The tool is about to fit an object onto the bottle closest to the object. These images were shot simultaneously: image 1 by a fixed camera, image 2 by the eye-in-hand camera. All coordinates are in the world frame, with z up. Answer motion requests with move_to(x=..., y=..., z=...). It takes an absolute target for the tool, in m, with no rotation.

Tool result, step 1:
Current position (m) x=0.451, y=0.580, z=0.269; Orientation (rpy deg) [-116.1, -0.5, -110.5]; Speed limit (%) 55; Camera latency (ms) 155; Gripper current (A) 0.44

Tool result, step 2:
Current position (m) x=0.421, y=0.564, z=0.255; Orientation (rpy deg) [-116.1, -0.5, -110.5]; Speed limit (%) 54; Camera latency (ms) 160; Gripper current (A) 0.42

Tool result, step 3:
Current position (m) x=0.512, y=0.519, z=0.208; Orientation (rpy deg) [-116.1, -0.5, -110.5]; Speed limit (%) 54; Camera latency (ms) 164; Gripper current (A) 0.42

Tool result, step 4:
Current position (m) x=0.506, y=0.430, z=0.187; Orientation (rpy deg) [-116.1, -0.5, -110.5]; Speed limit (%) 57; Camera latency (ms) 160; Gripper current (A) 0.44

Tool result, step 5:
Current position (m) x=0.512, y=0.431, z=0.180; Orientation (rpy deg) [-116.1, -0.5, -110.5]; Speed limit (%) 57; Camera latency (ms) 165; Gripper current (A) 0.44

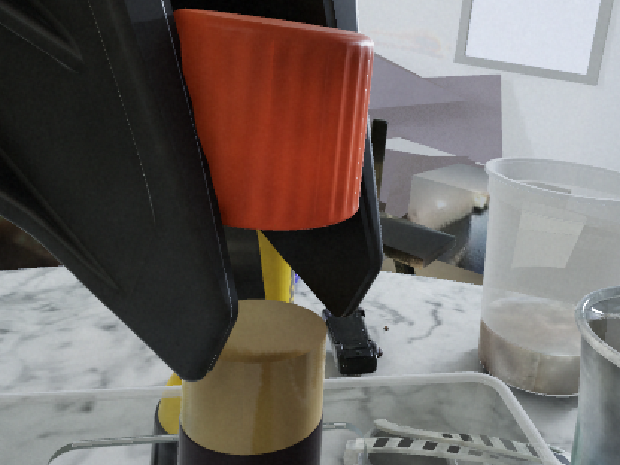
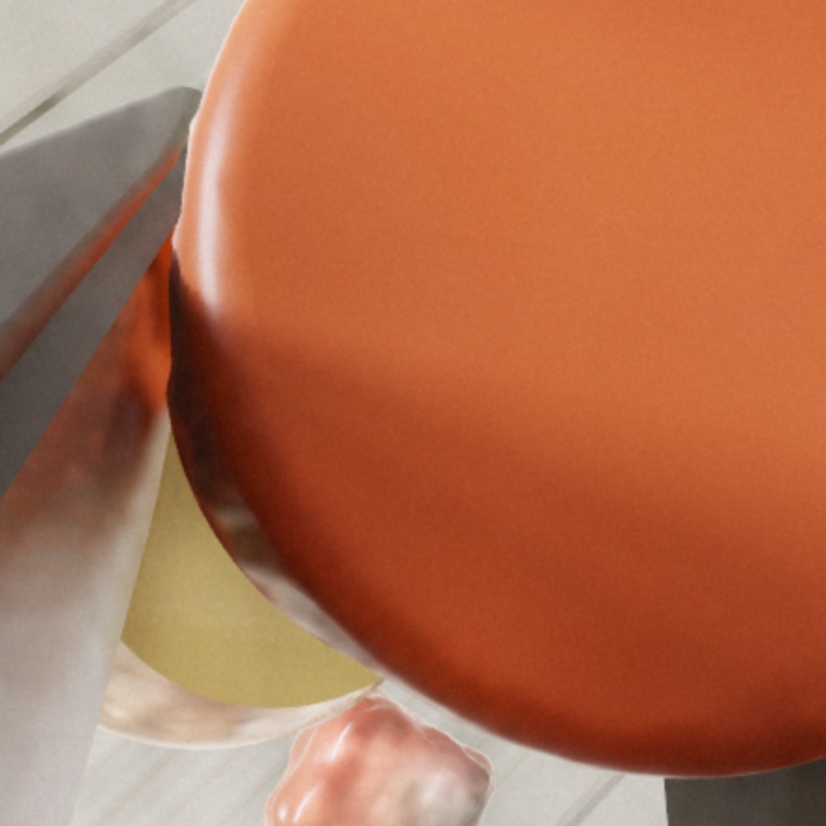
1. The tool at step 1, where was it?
x=0.451, y=0.580, z=0.269
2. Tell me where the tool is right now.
x=0.512, y=0.431, z=0.180
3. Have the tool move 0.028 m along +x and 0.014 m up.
move_to(x=0.540, y=0.431, z=0.194)
